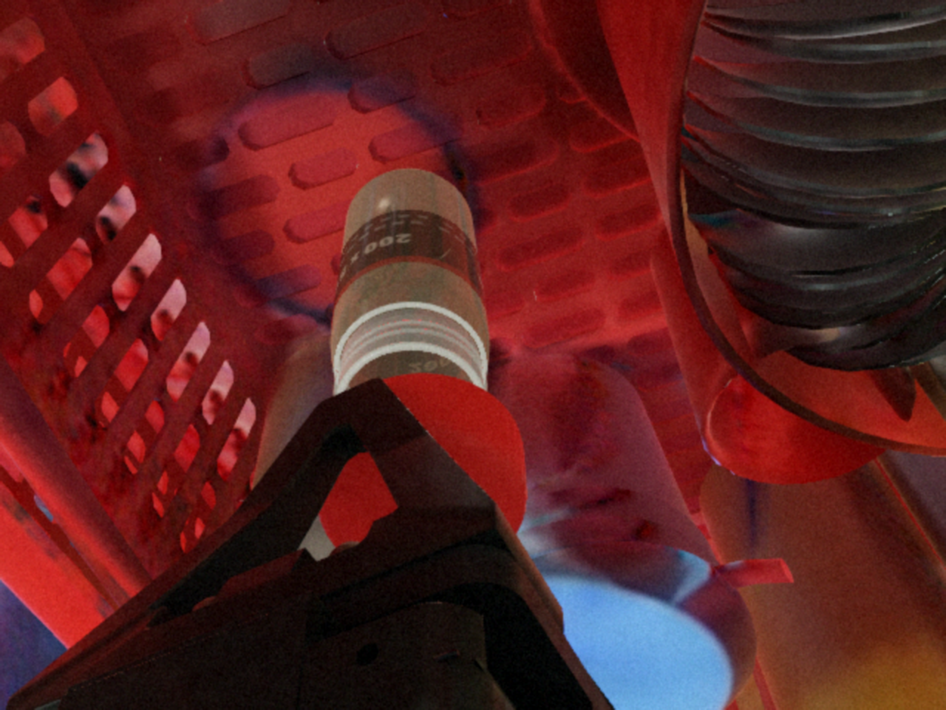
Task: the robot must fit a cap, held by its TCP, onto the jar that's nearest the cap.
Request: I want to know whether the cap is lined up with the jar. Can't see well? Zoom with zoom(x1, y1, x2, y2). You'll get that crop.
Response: zoom(260, 280, 600, 620)
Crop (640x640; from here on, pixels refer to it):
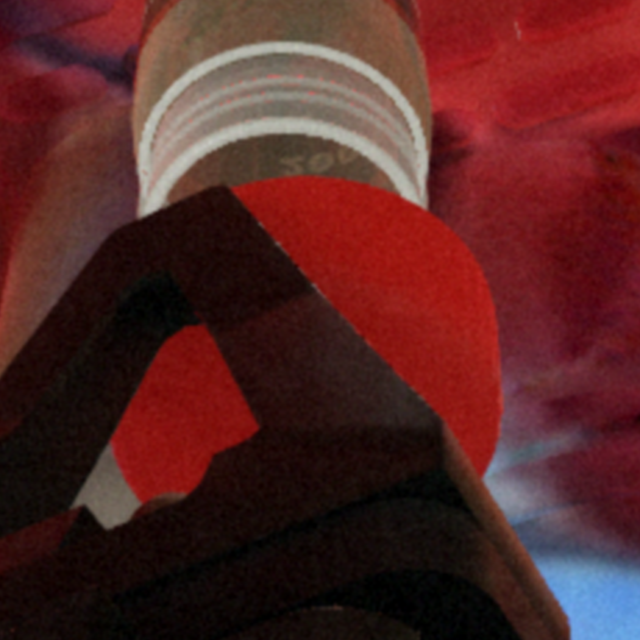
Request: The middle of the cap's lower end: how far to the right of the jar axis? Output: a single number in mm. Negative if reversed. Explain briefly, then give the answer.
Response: Leading end at (306, 332), jar at (284, 241)
Gap along the axis ≈ 17.4 mm
Pushed straight on, it lands at (303, 240)
Its miss has a component of 19.3 px right
Scale that way ≈ 8.28 px/mm
Offset = 19.3 / 8.28 = 2.3 mm
So: 2.3
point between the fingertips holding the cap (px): (277, 373)
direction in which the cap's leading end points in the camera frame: [-0.04, -0.55, 0.84]
